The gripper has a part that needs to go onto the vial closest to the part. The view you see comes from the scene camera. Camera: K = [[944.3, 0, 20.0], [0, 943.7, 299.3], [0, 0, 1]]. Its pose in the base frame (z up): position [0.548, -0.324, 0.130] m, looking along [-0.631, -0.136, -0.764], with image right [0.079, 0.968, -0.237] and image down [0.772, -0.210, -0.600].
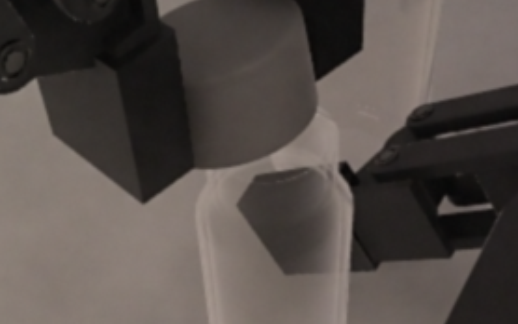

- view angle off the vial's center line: 46.7°
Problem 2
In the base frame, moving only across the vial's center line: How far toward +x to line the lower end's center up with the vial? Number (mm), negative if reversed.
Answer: 0.4
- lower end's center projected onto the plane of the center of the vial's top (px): (235, 138)
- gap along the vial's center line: 3.0 mm
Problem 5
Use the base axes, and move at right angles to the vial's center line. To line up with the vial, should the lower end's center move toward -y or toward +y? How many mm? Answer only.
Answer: +y, 4.1 mm
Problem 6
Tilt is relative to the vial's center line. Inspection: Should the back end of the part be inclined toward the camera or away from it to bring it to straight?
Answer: The back end should be inclined 9.7° toward the camera.
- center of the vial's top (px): (269, 132)
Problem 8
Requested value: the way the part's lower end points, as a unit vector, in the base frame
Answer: [0.19, 0.10, -0.98]
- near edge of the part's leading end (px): (233, 170)
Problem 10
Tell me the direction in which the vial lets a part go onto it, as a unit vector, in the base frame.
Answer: [0.00, 0.00, -1.00]
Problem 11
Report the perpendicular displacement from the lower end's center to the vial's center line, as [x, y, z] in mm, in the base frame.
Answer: [0.4, 4.1, 0.0]
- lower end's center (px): (233, 120)
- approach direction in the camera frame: [0.24, 0.60, 0.76]
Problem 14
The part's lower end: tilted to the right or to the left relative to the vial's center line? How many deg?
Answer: right, 7.8°
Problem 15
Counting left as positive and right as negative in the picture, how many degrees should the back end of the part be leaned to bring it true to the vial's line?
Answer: -7.8°
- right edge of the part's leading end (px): (320, 100)
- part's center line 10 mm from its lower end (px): (215, 48)
